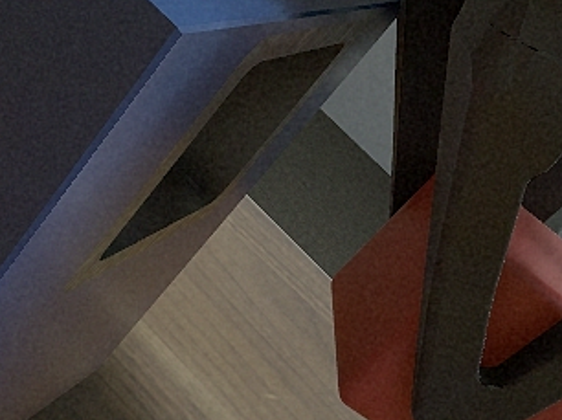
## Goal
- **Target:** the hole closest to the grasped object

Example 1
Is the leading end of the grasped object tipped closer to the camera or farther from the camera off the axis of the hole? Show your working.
If it were straight, the grasped object would be seen about 91° from end-on
It's seen about 115° from end-on
Its tail end leans 115 - 91 = 24° farther from the camera, so its leading end points closer to the camera
Answer: closer
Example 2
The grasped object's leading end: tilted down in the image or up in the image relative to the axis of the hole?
down
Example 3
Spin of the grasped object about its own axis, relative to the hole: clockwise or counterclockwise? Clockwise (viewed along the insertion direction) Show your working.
Across its leading end, its midline runs from (329, 333) to (469, 194)
Matched to the hole, that would run from (329, 328) to (470, 198)
So it's rolled about 4° clockwise
Answer: clockwise
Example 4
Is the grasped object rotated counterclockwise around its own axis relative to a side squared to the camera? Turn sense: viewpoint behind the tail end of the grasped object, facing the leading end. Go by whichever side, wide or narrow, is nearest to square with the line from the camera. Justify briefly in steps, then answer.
Across its leading end, its midline runs from (329, 333) to (469, 194)
Square to the camera, that would run from (335, 351) to (457, 182)
So it's rolled about 21° counterclockwise
Answer: yes
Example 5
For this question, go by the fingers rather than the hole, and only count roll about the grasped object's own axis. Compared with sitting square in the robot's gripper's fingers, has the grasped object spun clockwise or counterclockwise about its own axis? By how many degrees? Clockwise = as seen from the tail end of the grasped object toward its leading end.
0°
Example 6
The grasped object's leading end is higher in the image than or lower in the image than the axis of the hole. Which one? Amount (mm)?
5.3 mm higher
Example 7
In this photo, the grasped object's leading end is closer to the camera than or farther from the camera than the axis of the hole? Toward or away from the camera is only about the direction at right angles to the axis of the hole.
farther
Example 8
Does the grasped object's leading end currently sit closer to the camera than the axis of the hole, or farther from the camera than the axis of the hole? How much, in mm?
19.5 mm farther
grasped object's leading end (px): (396, 266)
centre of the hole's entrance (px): (231, 144)
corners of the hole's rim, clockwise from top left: (253, 62), (349, 40), (215, 200), (92, 265)
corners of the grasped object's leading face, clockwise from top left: (451, 150), (491, 250), (333, 400), (326, 278)
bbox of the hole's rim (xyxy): [92, 40, 349, 265]
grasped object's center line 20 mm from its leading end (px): (470, 320)
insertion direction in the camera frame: [-0.71, -0.68, 0.16]
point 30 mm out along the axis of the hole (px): (351, 262)
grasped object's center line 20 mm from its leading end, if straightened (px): (473, 340)
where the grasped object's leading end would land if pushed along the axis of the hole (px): (264, 138)
